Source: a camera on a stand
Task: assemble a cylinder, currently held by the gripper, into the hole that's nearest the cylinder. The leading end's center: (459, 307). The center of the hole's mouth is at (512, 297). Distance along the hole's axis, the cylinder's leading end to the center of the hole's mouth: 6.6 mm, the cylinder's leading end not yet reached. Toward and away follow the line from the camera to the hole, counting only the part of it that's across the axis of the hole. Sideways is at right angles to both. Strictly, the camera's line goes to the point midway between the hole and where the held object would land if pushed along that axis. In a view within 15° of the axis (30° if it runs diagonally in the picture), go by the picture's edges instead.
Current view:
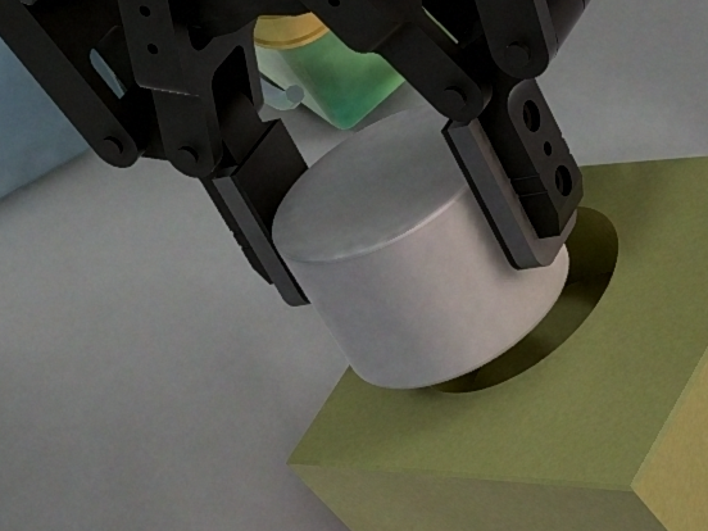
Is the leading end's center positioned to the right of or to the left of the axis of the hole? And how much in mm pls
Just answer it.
10.5 mm left
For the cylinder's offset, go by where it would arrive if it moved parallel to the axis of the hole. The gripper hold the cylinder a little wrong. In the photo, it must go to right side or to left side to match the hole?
Right side
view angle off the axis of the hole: 59 degrees
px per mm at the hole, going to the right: 4.5
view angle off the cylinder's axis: 60 degrees
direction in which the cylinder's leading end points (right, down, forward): [0.46, 0.75, 0.48]
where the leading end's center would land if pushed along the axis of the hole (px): (476, 327)
